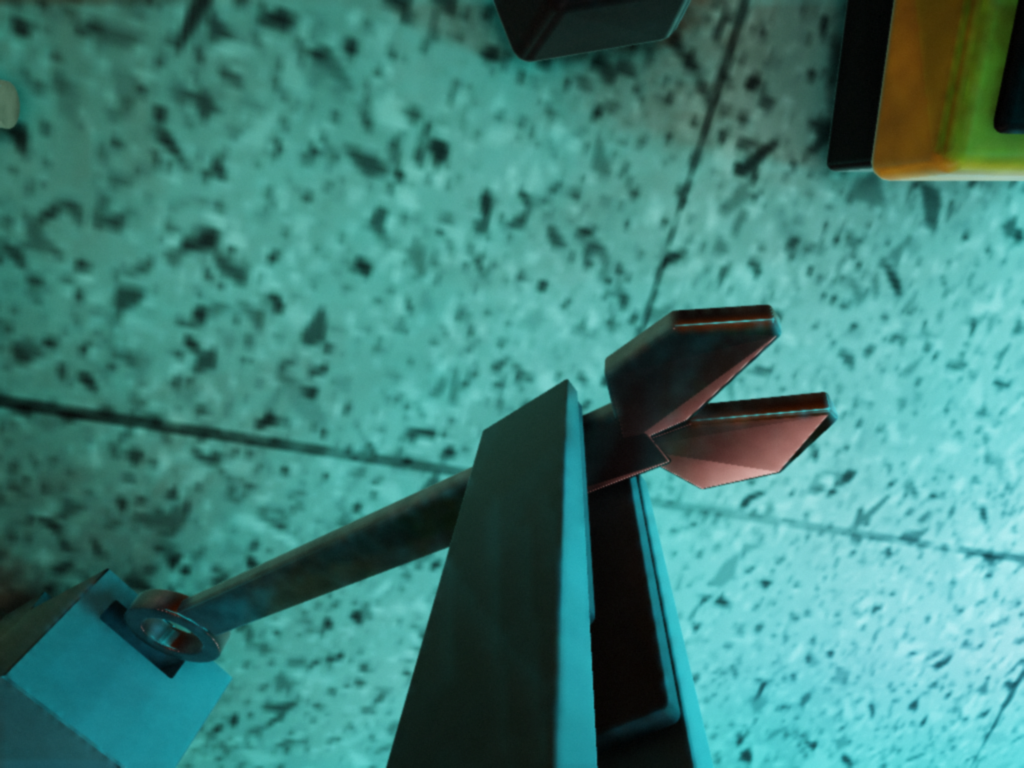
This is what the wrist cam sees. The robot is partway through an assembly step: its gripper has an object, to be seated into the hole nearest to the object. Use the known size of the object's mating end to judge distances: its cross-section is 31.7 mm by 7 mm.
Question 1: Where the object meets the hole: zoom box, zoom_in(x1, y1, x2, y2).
zoom_in(40, 398, 410, 768)
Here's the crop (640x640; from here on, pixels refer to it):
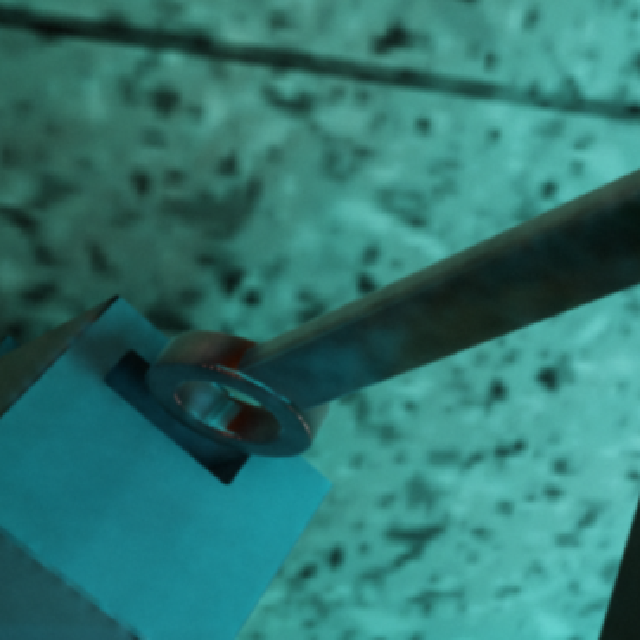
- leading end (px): [198, 412]
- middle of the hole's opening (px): [179, 418]
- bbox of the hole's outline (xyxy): [101, 347, 252, 487]
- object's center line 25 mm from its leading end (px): [264, 385]
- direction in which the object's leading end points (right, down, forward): [-0.76, 0.40, 0.51]
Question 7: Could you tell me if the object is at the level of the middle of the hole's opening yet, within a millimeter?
no
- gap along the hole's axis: 7 mm
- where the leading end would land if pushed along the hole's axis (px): [179, 421]
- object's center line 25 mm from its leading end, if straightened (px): [276, 380]
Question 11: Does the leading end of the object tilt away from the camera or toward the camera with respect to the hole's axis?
away
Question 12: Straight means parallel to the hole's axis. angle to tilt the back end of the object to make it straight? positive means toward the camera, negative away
-5°
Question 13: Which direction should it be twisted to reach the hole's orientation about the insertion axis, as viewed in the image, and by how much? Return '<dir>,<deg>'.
clockwise,7
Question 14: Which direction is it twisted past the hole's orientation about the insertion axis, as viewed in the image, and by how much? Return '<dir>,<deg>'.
counterclockwise,7
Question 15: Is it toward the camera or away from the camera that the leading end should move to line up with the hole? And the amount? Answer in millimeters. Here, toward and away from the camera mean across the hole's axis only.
0 mm
